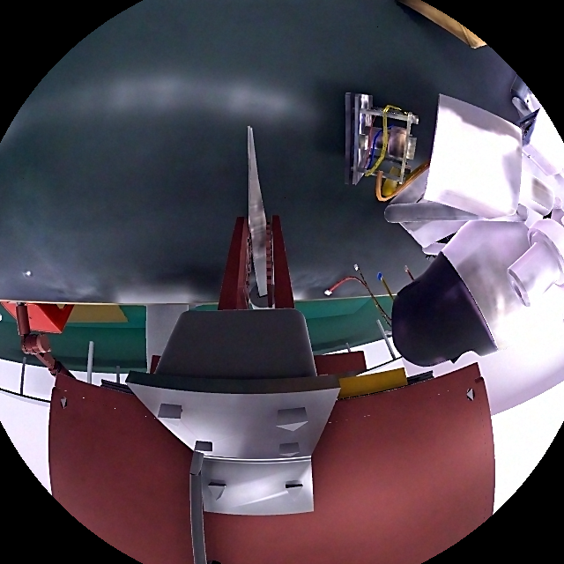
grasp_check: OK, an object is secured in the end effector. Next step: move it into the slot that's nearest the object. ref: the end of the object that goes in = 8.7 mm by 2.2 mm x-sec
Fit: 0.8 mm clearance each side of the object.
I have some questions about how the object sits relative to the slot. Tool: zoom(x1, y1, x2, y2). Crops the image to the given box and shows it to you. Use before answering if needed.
zoom(190, 240, 290, 340)
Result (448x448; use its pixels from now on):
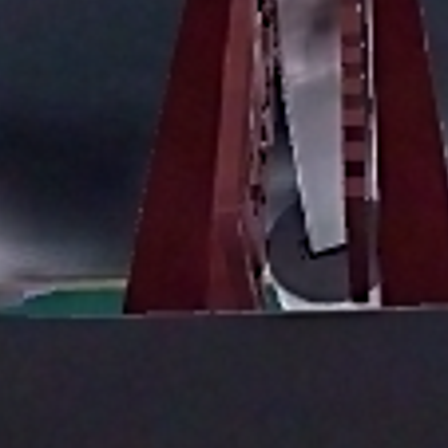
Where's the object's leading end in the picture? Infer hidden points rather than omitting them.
(334, 240)
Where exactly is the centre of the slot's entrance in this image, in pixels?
(332, 244)
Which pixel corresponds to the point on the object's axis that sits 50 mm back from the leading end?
(318, 64)
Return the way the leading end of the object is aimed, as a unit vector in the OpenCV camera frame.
[-0.03, 0.51, 0.86]
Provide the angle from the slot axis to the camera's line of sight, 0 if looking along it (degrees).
30.7°
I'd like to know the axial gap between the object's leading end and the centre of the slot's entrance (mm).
1.5 mm
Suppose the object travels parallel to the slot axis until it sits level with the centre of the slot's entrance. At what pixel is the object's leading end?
(335, 244)
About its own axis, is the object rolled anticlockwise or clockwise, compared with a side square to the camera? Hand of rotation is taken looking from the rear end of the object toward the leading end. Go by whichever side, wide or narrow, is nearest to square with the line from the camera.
anticlockwise
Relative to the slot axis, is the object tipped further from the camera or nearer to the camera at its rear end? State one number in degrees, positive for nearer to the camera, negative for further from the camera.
3.4
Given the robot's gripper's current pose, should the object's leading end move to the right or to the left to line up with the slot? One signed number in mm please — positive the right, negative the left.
-0.5
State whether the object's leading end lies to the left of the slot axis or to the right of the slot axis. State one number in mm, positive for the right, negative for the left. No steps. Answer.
0.5
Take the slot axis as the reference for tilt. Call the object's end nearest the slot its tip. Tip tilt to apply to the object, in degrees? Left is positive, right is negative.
-3.7°
